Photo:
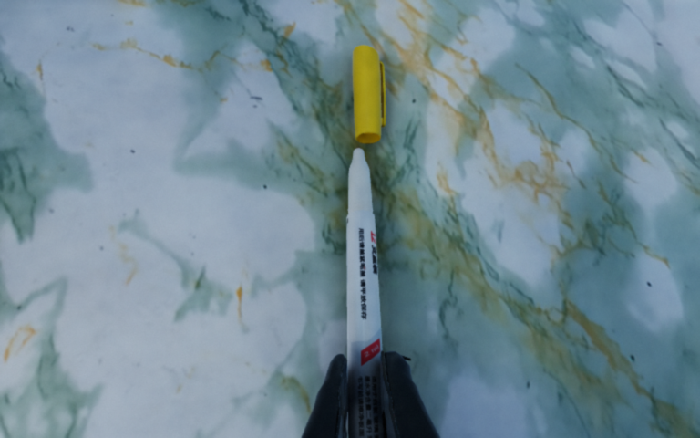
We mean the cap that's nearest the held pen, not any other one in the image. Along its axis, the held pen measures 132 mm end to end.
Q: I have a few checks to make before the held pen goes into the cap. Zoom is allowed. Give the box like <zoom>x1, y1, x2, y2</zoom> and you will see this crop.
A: <zoom>290, 100, 410, 220</zoom>
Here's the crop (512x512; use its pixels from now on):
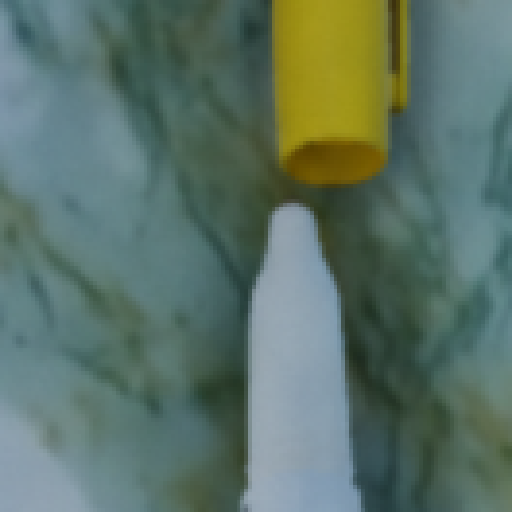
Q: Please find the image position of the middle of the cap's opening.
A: (334, 163)
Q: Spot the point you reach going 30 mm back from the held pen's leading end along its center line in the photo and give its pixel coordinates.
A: (300, 471)
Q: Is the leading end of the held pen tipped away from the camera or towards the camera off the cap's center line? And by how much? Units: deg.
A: Away, 15°
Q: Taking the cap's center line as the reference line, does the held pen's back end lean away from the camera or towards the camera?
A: Towards
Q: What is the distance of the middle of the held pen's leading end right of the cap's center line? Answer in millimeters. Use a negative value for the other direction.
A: -4.2
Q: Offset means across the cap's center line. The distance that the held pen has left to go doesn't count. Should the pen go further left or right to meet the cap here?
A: right
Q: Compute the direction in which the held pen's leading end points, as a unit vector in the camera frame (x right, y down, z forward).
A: [-0.01, -0.87, 0.49]
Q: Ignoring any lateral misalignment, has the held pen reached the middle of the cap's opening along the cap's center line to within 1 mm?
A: No
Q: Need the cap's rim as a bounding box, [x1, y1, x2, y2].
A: [286, 139, 381, 185]
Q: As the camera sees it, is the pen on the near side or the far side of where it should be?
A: the near side
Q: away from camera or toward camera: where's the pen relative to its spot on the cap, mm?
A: toward camera, 3.8 mm
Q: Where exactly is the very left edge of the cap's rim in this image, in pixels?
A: (286, 164)
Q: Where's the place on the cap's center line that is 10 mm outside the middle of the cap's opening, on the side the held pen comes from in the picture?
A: (336, 258)
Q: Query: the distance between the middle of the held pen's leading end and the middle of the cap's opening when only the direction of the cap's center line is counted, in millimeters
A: 5.4 mm
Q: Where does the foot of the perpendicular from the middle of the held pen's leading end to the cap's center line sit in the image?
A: (335, 214)
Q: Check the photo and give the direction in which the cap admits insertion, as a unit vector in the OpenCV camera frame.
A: [-0.01, -0.97, 0.25]
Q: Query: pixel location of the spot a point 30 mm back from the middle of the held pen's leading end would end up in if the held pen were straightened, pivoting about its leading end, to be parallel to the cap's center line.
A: (298, 505)
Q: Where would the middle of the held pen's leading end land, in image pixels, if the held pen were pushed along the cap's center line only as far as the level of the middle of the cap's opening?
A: (290, 145)
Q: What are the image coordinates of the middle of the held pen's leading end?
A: (291, 197)
